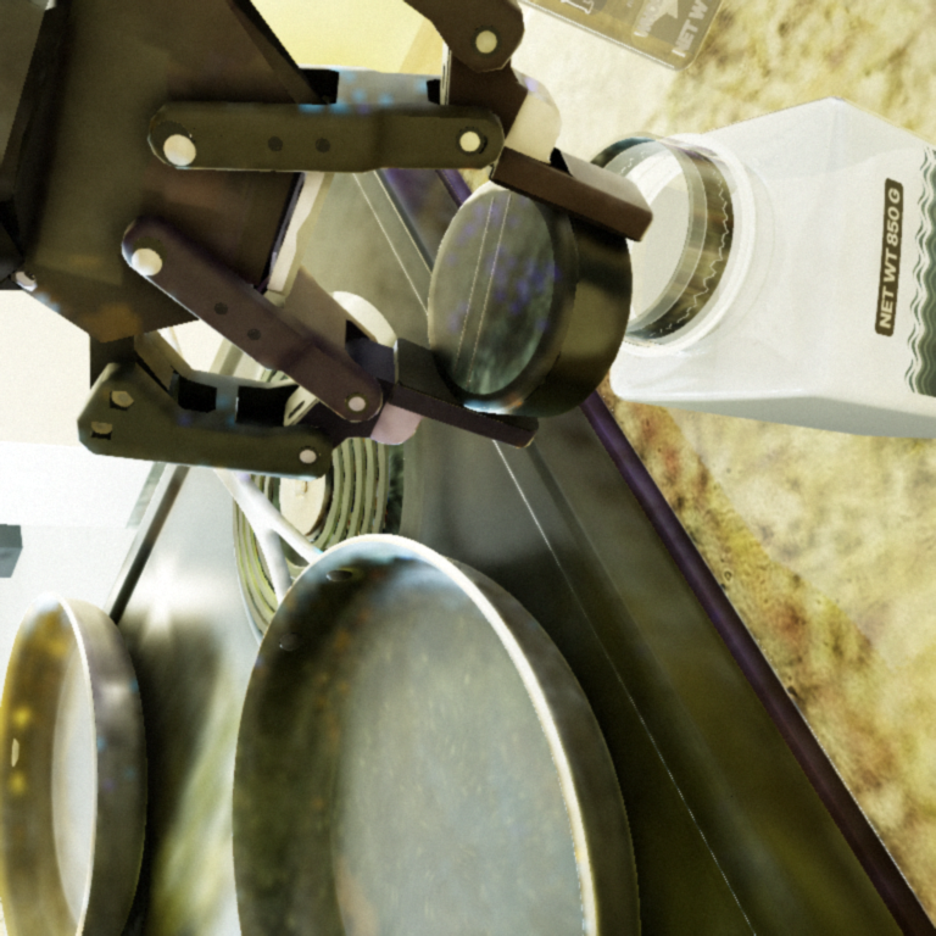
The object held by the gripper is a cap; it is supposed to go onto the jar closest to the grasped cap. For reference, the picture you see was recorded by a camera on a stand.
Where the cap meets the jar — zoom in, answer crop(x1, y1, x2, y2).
crop(320, 110, 880, 670)
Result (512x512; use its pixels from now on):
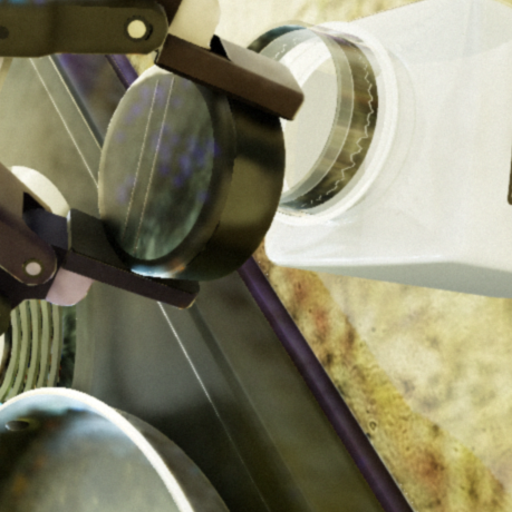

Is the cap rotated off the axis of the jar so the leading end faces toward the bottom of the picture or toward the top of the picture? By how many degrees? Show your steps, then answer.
Leading end at (213, 178)
10 mm back along its center line: (183, 172)
If it were straight, that would be at (184, 172)
The difference has a component of 0.9 px toward the bottom of the picture
At about 3.93 px/mm, that's 0.9 / 3.93 = 0.2 mm
Its back end leans asin(0.2 / 10) = 1° that way, so its leading end points toward the top of the picture
Final answer: 1° up

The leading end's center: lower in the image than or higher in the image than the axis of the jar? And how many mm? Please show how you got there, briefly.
Leading end at (213, 178), jar at (270, 113)
Gap along the axis ≈ 11.7 mm
Pushed straight on, it lands at (245, 185)
Its miss has a component of 76.0 px toward the bottom of the picture
Scale that way ≈ 3.81 px/mm
Offset = 76.0 / 3.81 = 19.9 mm
Final answer: 19.9 mm lower

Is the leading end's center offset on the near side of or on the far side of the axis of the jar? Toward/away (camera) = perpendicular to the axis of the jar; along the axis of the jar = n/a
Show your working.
Leading end at (213, 178), jar at (270, 113)
Gap along the axis ≈ 11.7 mm
Pushed straight on, it lands at (245, 185)
Its miss has a component of 5.5 px to the far side
Scale that way ≈ 2.5 px/mm
Offset = 5.5 / 2.5 = 2.2 mm
Final answer: Far side
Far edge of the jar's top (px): (214, 101)
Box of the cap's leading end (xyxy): [152, 73, 286, 281]
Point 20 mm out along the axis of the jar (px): (214, 97)
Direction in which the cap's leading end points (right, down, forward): [0.82, 0.05, 0.57]
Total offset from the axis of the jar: 20.1 mm
